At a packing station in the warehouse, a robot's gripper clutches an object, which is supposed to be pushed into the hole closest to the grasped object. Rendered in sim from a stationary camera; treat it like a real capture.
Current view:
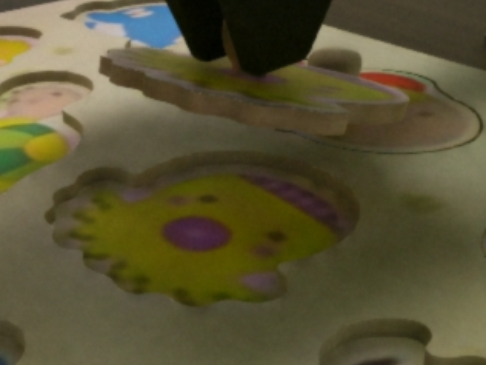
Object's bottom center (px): [247, 93]
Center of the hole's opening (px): [196, 215]
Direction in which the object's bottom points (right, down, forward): [-0.12, 0.94, 0.33]
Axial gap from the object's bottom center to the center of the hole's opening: 19.2 mm
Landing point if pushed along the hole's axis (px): [247, 181]

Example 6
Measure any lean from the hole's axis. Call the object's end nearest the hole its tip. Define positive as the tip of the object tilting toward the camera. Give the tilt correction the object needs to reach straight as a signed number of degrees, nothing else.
-10

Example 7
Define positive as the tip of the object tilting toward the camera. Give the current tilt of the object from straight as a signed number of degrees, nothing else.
10

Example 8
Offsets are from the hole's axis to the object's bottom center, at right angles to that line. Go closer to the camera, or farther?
Closer.

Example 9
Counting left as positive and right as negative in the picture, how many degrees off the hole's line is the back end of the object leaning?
-10°

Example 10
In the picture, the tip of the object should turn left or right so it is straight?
right
